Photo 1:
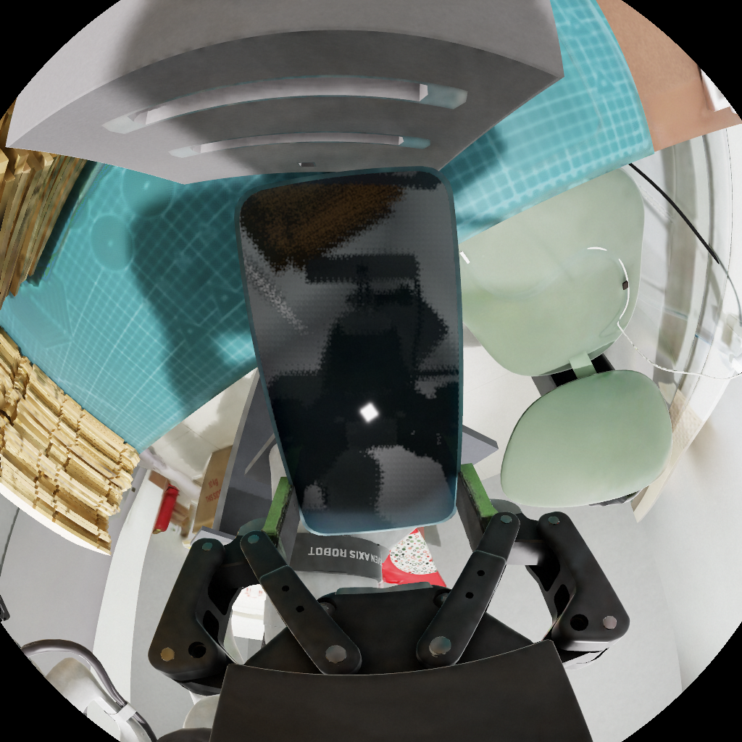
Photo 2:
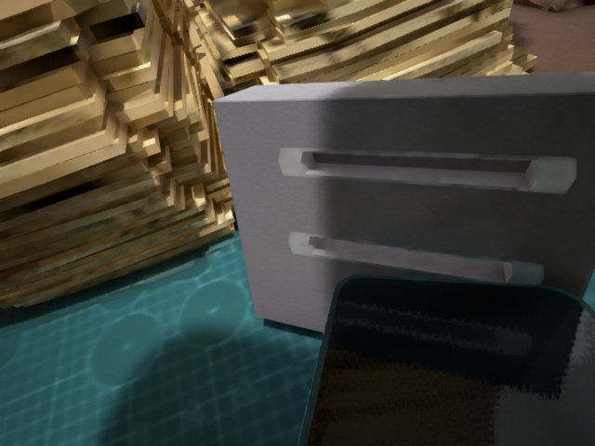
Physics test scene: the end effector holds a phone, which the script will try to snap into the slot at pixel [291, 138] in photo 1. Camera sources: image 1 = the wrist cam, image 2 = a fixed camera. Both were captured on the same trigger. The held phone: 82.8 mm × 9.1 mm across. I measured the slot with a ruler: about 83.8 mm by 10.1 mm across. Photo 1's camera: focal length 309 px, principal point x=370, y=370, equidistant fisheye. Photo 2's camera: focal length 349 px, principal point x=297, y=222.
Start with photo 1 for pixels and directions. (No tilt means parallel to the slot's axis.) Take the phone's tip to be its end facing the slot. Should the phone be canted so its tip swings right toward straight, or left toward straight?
Right
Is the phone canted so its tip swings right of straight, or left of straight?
Left
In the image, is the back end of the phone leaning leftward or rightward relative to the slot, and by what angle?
Rightward, 8°
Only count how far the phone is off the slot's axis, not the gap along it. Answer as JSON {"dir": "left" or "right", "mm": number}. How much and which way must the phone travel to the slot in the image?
{"dir": "left", "mm": 19}
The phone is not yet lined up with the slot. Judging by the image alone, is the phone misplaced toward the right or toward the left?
Toward the right
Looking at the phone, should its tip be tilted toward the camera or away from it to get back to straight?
toward
